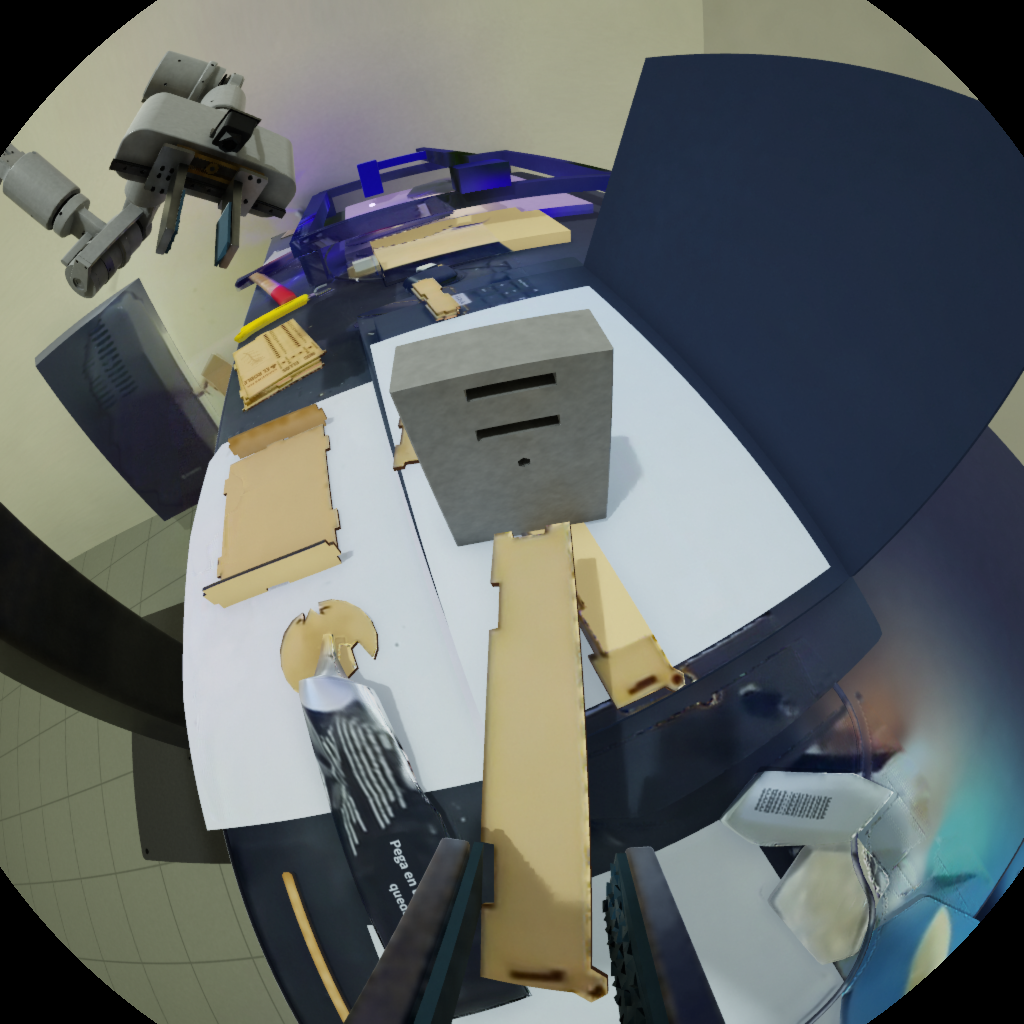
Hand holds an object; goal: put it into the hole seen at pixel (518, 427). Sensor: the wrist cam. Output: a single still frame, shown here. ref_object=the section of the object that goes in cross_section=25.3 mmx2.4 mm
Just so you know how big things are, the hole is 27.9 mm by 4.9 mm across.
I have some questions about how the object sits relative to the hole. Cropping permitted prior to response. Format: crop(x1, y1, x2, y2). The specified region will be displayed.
crop(350, 320, 840, 810)
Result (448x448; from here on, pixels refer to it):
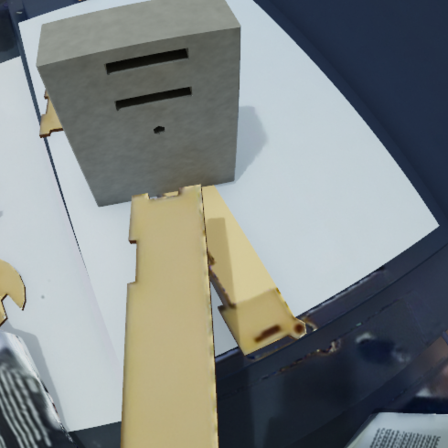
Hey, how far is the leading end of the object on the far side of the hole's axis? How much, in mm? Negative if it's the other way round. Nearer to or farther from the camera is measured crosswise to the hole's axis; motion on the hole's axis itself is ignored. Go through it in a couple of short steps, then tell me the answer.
Leading end at (166, 191), hole at (153, 98)
Gap along the axis ≈ 27.2 mm
Pushed straight in, it lands at (155, 135)
Its miss has a component of 36.2 px away from the camera
Scale that way ≈ 1.88 px/mm
Offset = 36.2 / 1.88 = 19.3 mm
=> 19.3
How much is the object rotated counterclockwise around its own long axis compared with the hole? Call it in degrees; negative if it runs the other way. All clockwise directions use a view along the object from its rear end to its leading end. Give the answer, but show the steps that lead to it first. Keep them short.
Across its leading end, its midline runs from (132, 197) to (201, 185)
Matched to the hole, that would run from (131, 194) to (201, 188)
So it's rolled about 9° counterclockwise
=> 9
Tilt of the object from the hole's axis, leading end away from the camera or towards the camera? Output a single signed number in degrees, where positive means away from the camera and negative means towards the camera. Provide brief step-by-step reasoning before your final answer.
If it were straight, the object would be seen about 56° from end-on
It's seen about 51° from end-on
Its rear end leans 56 - 51 = 5° towards the camera, so its leading end points away from the camera
=> 5
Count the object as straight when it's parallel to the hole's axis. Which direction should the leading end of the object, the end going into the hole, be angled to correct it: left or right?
left
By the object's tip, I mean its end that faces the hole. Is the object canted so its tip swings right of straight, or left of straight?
Right
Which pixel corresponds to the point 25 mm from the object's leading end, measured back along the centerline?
(166, 253)
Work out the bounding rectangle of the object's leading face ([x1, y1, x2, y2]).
[131, 183, 201, 199]
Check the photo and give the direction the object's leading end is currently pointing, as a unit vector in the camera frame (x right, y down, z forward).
[0.02, -0.75, 0.66]
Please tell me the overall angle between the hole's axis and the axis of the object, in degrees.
10
